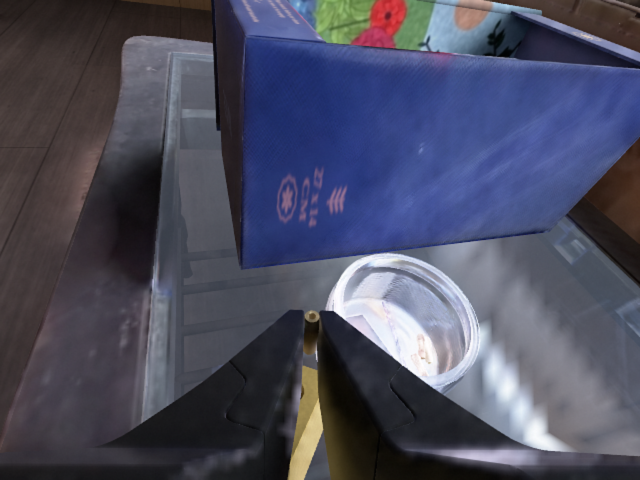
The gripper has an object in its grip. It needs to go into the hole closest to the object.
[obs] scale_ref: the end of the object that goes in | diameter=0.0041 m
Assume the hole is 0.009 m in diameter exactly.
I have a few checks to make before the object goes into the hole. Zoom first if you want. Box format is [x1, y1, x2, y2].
[240, 260, 420, 440]
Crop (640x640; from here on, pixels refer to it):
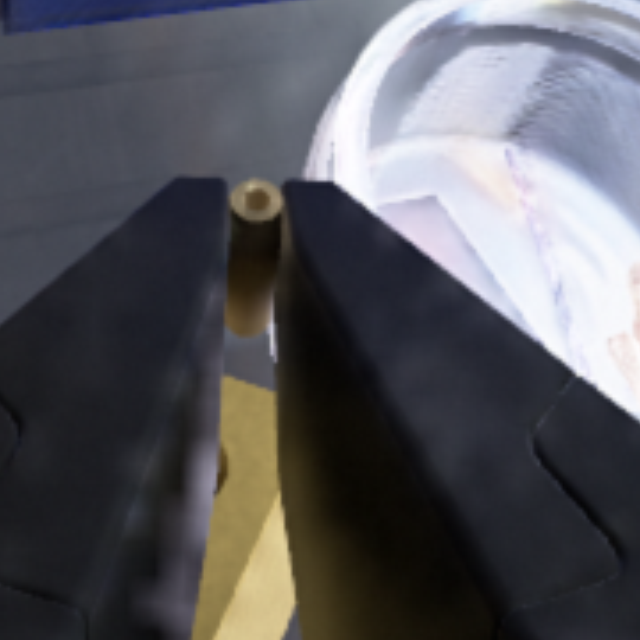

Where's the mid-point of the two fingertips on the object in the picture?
(240, 243)

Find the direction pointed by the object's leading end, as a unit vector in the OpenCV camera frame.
[-0.07, 0.77, 0.64]

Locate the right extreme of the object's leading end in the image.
(272, 318)

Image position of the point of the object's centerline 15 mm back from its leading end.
(256, 204)

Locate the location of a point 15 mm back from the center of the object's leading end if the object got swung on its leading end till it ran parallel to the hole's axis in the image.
(258, 169)

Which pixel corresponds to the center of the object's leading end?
(246, 317)

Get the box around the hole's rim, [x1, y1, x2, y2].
[125, 423, 228, 511]

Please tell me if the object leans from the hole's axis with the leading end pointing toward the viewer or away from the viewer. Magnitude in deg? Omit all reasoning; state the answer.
Away, 13.7°

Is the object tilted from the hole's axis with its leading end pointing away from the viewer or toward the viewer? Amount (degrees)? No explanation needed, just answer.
Away, 13.7°

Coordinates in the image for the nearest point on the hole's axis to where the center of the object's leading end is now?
(184, 318)

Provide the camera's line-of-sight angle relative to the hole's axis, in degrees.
39.1°

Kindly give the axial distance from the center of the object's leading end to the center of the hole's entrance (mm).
17.2 mm

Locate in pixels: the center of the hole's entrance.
(177, 465)

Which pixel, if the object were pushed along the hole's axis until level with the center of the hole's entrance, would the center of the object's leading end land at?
(235, 464)

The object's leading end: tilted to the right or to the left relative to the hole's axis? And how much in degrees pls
Right, 0.3°

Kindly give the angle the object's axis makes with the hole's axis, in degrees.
13.7°
